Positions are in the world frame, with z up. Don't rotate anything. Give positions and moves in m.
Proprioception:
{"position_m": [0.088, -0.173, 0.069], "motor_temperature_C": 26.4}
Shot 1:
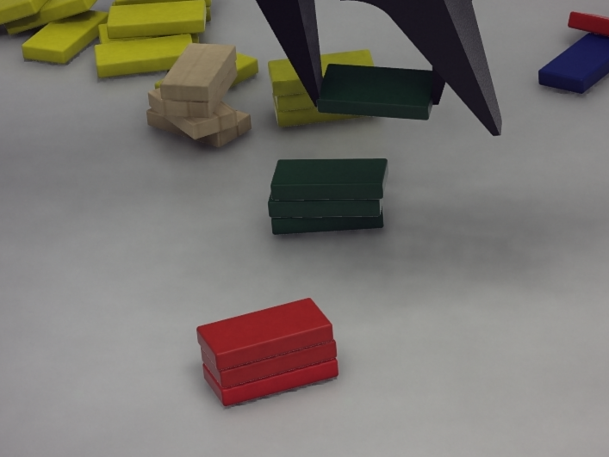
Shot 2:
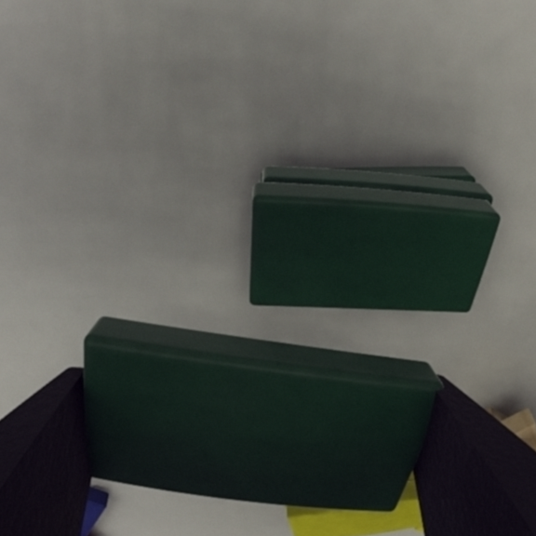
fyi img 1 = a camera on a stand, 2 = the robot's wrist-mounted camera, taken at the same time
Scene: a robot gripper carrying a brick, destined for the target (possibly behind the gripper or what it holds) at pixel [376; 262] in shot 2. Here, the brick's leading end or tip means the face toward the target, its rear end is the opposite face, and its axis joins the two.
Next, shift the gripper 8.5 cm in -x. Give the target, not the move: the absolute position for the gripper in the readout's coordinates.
[0.003, -0.173, 0.069]

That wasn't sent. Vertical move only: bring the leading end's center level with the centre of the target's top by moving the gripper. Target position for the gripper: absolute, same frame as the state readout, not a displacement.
[0.088, -0.173, 0.043]
